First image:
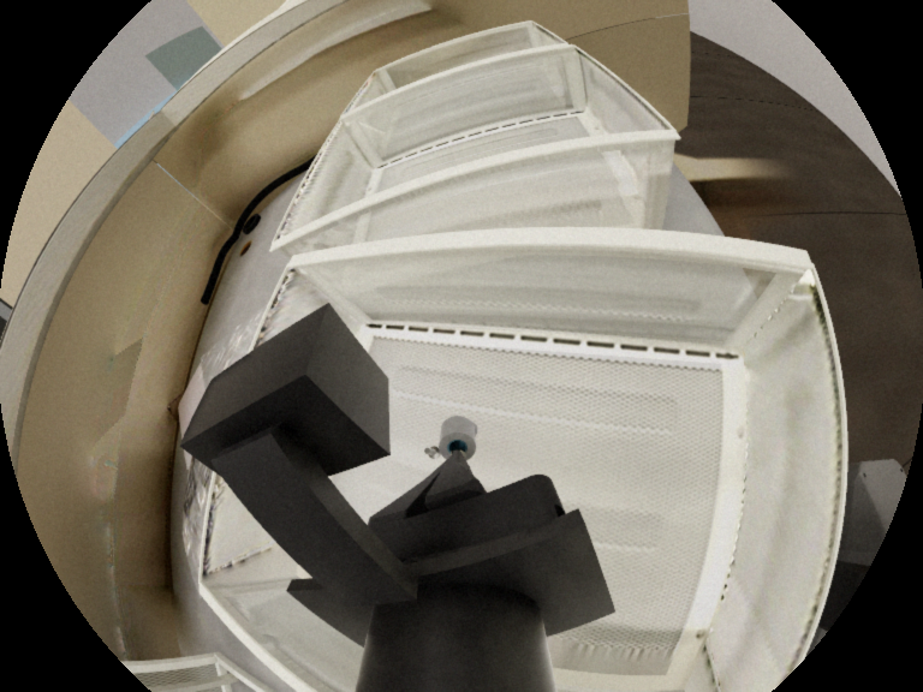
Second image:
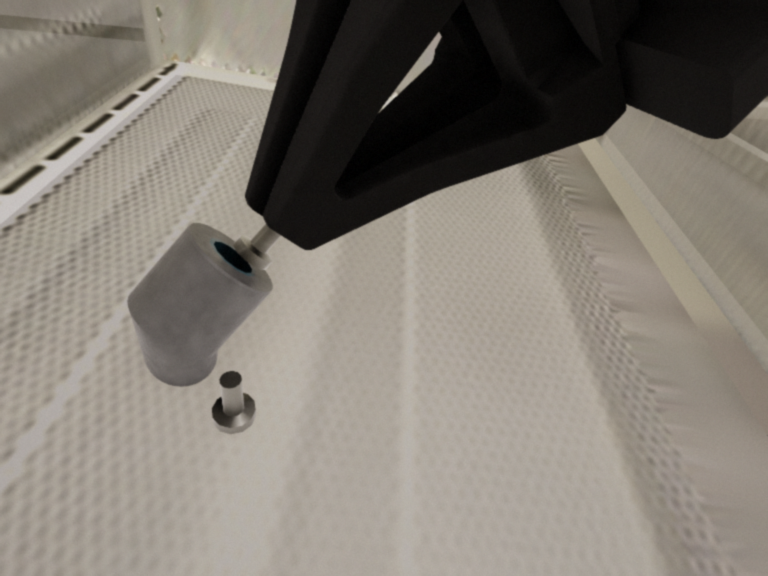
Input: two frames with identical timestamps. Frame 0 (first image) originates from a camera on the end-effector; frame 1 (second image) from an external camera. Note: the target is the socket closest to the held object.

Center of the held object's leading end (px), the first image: (458, 453)
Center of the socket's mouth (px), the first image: (457, 448)
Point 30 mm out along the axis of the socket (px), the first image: (456, 478)
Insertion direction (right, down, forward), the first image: [0.00, -0.26, 0.97]
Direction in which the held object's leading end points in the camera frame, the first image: [0.00, -0.25, 0.97]
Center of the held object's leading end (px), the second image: (249, 256)
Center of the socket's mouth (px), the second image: (233, 257)
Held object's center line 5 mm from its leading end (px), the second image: (263, 240)
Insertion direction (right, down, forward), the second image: [-0.69, 0.71, 0.13]
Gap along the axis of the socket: 2 mm
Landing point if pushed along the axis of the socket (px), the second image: (243, 263)
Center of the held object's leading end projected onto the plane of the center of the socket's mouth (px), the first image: (458, 451)
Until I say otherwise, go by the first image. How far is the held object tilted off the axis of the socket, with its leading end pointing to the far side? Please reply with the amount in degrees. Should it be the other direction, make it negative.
1
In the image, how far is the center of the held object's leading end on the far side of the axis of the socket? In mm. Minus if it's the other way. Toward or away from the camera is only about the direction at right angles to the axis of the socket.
3
